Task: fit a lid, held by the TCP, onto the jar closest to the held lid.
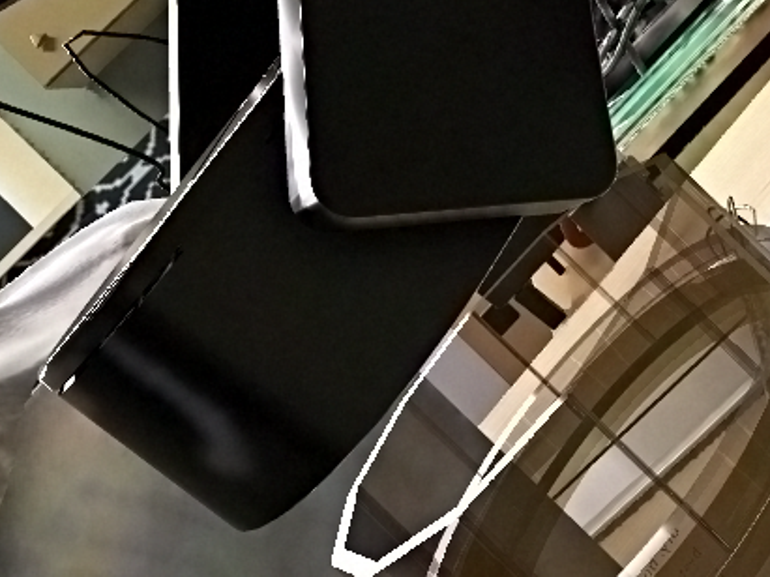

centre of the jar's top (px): x=509, y=341
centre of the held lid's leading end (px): x=416, y=249
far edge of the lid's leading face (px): x=382, y=218
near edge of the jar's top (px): x=565, y=396
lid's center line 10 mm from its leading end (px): x=327, y=182
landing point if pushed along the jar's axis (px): x=509, y=339
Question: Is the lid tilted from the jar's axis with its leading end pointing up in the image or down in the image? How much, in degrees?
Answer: up, 7°
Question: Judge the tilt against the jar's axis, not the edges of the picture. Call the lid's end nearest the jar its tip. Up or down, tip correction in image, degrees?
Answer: Down 7°
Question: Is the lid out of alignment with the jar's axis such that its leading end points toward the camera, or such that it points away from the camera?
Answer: away
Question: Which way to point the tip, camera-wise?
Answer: Toward the camera.
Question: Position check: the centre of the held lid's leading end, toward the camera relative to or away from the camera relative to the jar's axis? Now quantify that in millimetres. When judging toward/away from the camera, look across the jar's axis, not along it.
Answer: 0 mm
